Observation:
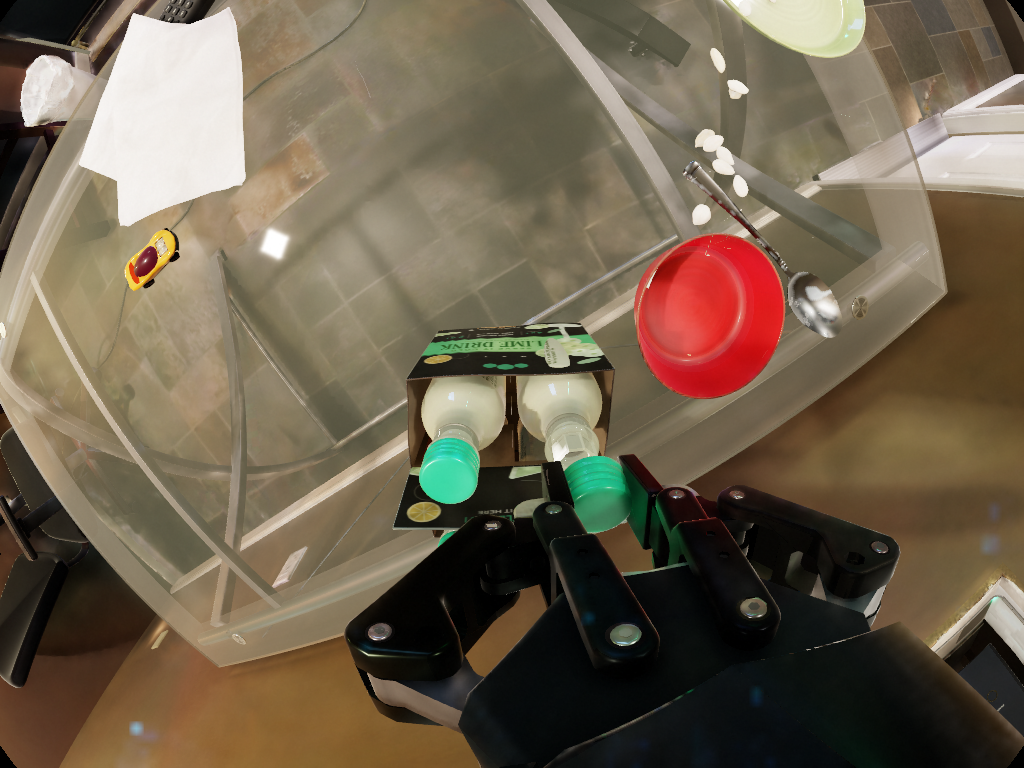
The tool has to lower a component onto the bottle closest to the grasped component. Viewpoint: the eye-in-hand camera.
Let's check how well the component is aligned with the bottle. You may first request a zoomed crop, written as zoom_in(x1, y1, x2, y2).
zoom_in(530, 420, 690, 580)
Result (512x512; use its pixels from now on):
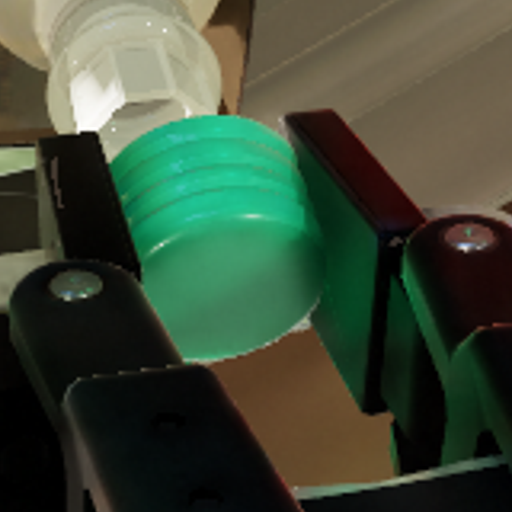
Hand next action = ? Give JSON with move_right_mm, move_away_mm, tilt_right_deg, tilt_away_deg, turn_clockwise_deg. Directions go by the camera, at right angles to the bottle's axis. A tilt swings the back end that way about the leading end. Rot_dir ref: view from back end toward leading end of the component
{"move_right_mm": -4.3, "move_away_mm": 4.5, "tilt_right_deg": 1, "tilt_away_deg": -11, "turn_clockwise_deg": 0}
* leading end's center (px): (196, 189)
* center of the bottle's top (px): (150, 152)
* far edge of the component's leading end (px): (214, 256)
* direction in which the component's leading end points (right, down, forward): [-0.04, -0.53, 0.85]
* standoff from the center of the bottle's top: 18 mm
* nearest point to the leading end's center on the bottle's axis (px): (170, 227)
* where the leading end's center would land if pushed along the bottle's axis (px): (174, 116)
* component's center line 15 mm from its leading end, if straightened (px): (218, 262)
